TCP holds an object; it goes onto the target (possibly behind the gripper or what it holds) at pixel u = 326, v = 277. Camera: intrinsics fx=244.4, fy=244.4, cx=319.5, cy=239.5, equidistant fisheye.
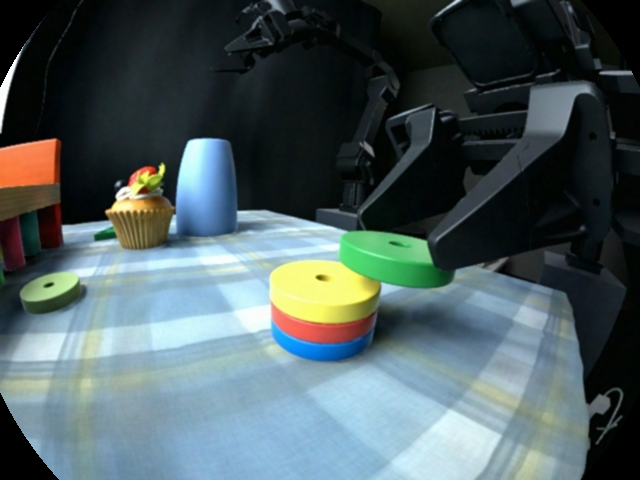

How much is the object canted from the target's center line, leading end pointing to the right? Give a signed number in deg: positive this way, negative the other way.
-3
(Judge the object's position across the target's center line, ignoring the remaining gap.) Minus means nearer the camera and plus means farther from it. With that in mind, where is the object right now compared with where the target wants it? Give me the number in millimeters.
-2.1 mm
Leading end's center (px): [396, 265]
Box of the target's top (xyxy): [269, 260, 381, 303]
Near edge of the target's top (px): [313, 302]
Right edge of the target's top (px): [382, 284]
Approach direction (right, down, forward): [-0.07, 0.97, 0.22]
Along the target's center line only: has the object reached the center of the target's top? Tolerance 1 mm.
No
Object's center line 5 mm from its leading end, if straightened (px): [398, 251]
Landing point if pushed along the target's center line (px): [392, 287]
